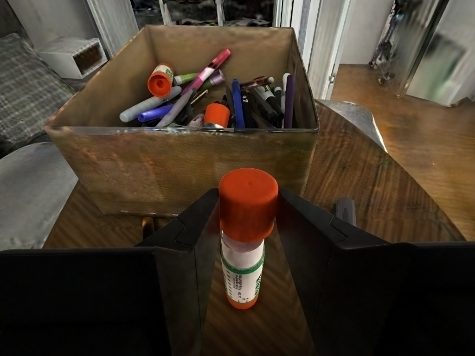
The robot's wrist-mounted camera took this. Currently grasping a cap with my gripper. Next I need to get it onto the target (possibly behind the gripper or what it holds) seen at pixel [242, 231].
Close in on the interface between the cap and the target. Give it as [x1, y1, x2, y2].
[190, 170, 310, 290]
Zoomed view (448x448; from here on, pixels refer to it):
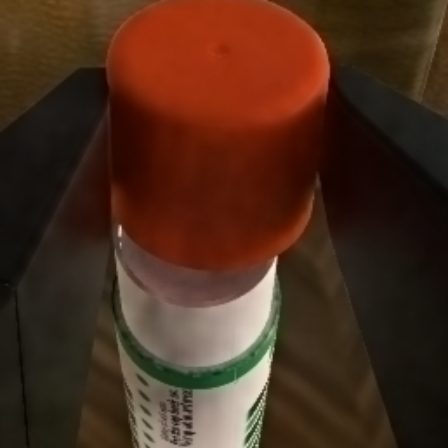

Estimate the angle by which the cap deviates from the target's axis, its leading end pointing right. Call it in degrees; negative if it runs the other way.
-1

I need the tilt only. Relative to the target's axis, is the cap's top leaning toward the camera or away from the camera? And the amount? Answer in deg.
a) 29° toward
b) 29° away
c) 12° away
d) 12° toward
c

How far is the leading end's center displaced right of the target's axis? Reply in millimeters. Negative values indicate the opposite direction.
1.9

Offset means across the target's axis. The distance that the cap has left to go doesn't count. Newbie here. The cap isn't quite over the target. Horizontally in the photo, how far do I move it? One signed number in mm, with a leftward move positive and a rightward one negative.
+1.9 mm

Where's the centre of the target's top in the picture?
(196, 229)

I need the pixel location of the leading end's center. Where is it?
(211, 192)

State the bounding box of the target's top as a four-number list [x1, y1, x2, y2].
[112, 159, 279, 308]

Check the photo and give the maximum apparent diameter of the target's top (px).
168

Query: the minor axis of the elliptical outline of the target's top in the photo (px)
148

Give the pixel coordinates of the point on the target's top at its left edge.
(112, 227)

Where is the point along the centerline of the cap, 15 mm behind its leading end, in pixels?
(215, 103)

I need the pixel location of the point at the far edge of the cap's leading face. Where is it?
(211, 124)

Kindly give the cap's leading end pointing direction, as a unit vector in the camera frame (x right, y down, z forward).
[-0.01, 0.81, 0.59]

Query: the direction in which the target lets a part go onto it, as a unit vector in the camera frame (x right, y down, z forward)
[0.01, 0.67, 0.74]

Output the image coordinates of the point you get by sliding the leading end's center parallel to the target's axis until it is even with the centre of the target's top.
(210, 232)

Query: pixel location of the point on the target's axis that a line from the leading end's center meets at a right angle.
(196, 189)
